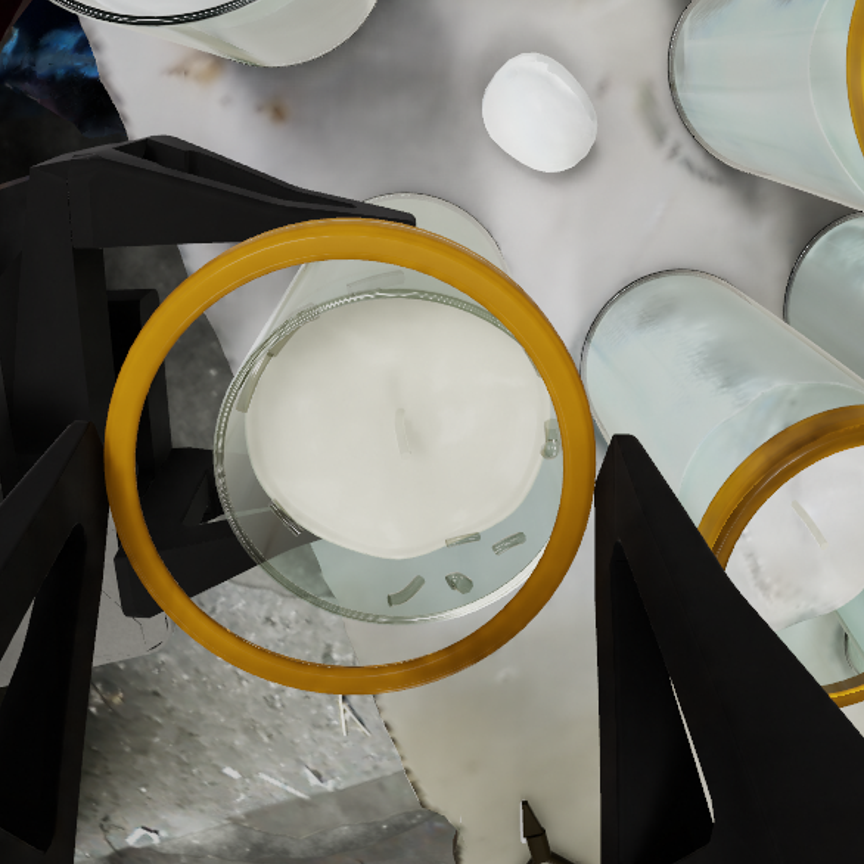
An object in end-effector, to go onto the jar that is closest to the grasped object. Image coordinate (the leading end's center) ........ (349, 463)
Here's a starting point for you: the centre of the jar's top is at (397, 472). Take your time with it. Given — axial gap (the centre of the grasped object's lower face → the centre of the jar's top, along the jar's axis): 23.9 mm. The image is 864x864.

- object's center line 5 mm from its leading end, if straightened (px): (346, 476)
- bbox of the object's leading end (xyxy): [114, 217, 588, 674]
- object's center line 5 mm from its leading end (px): (347, 473)
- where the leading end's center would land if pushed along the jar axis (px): (358, 409)
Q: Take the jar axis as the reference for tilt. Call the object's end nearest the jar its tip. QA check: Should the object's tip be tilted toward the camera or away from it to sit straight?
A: The tip should be tilted 7° toward the camera.
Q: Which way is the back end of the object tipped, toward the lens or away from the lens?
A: Toward the lens
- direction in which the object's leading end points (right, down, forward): [0.02, -0.33, 0.94]
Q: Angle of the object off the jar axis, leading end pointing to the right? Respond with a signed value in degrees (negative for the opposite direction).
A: -1
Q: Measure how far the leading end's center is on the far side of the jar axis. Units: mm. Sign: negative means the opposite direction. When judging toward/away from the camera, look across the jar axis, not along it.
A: -12
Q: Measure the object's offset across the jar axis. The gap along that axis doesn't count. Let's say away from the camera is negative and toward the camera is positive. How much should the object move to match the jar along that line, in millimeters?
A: -12 mm
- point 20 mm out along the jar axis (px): (394, 522)
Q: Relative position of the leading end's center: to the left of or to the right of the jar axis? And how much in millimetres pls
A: left, 8 mm
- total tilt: 7 deg
